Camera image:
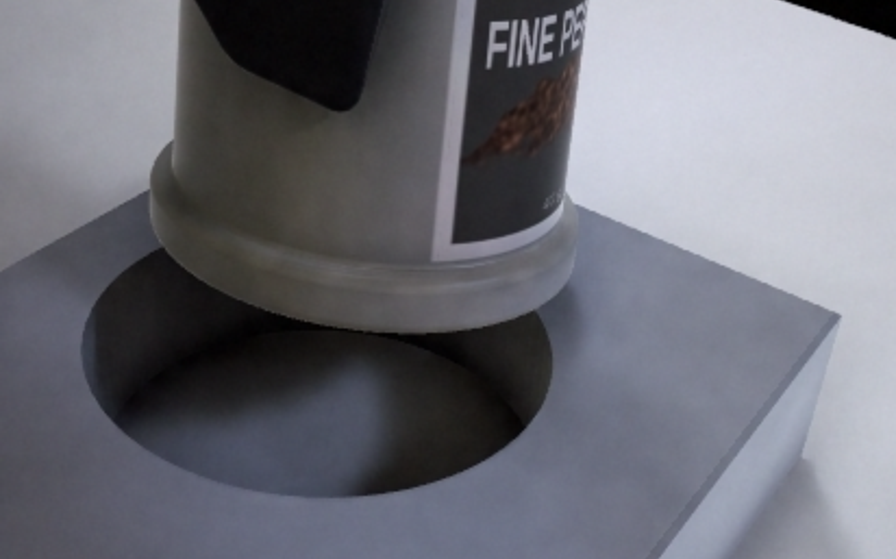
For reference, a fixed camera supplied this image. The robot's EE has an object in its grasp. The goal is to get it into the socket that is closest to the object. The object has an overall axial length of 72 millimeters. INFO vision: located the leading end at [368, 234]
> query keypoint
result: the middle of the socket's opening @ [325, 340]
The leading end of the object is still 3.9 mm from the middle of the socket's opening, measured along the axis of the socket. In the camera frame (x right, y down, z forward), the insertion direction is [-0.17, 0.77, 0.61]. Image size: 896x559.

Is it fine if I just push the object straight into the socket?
No. Tilt the object's top 3.5 degrees left and 7.8 degrees to the near side, pivoting on its leading end. Shift the object 0.44 cm left and 1.44 cm to the near side. Then guide it straight in.
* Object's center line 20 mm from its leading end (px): [384, 65]
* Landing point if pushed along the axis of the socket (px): [367, 263]
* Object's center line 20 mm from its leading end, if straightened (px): [372, 75]
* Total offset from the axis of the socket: 1.50 cm
